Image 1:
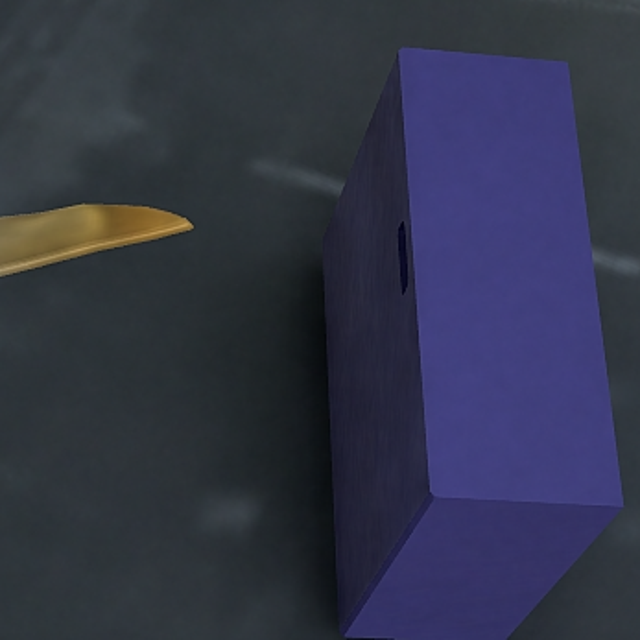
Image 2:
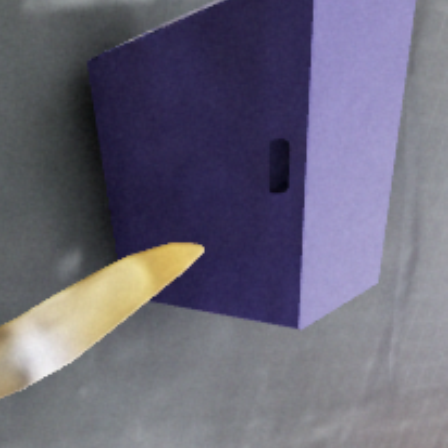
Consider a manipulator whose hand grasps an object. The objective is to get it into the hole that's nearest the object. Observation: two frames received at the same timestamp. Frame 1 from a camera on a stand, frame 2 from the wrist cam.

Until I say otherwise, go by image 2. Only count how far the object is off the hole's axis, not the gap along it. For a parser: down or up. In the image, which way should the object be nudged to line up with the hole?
up
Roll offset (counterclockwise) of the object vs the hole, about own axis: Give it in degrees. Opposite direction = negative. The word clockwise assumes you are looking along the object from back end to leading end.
20.8
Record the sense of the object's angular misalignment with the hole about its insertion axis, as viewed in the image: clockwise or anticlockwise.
anticlockwise
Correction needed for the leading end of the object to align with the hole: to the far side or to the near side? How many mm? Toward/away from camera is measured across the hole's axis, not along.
6.3 mm to the far side
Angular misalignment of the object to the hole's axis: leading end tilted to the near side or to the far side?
near side
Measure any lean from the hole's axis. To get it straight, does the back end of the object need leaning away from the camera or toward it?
Toward the camera
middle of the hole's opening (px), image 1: [403, 256]
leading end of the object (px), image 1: [193, 222]
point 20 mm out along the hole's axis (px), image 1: [245, 245]
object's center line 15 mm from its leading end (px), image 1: [66, 230]
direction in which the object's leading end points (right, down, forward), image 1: [1.00, -0.07, 0.04]
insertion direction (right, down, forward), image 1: [0.99, 0.07, 0.16]
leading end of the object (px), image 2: [205, 245]
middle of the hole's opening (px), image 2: [279, 166]
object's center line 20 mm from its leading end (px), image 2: [96, 302]
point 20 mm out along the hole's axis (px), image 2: [196, 212]
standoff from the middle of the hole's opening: 27.8 mm
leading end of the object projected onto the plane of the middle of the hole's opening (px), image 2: [329, 175]
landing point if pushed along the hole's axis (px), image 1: [420, 238]
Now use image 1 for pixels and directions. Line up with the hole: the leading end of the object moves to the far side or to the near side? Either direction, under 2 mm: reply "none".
far side
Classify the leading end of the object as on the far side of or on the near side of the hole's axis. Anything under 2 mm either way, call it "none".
near side
